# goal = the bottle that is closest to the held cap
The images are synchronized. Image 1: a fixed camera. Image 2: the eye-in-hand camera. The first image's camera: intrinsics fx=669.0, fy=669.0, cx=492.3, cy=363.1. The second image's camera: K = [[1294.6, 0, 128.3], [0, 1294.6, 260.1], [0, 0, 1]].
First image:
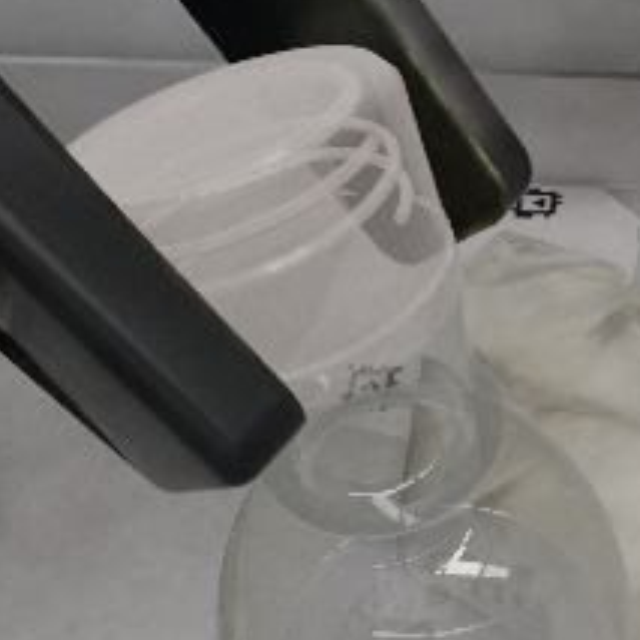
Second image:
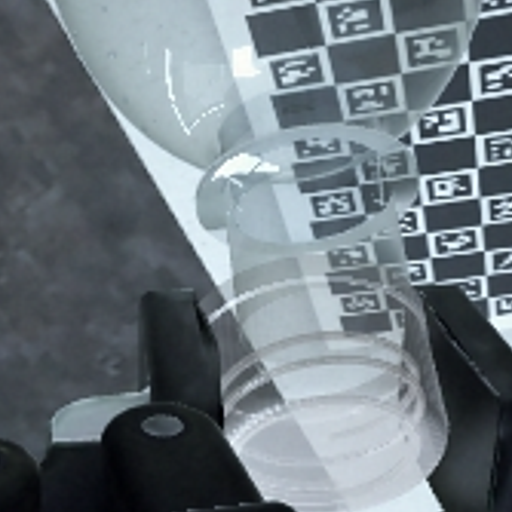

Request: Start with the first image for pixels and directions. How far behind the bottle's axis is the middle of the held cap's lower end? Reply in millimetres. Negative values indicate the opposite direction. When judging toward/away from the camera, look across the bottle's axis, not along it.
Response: -1
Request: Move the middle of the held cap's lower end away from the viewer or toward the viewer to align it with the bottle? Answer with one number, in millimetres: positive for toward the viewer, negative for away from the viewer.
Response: -1
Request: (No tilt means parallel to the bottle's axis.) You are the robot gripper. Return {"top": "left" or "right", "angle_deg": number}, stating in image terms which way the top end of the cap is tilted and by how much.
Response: {"top": "left", "angle_deg": 8}
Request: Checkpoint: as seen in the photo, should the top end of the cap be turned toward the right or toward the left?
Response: right
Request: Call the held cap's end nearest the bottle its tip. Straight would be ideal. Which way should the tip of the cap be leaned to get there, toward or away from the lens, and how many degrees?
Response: Away from the lens, 7°
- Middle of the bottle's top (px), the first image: (379, 412)
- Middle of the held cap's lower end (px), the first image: (311, 303)
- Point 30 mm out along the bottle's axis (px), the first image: (322, 201)
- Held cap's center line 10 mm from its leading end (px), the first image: (267, 216)
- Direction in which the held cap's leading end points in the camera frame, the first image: [0.22, 0.72, 0.66]
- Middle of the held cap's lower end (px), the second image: (303, 331)
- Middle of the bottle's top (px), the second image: (308, 207)
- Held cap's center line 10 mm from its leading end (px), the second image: (314, 395)
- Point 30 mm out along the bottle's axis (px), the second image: (340, 407)
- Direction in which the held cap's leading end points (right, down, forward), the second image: [-0.04, -0.76, 0.65]
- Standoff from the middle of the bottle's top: 20 mm
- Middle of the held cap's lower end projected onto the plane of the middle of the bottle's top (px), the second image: (284, 202)
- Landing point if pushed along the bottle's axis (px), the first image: (351, 428)
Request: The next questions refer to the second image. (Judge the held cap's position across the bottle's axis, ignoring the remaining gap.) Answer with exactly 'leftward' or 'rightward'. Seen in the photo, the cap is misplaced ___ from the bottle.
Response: leftward
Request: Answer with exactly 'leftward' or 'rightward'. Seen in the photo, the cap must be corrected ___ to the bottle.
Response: rightward
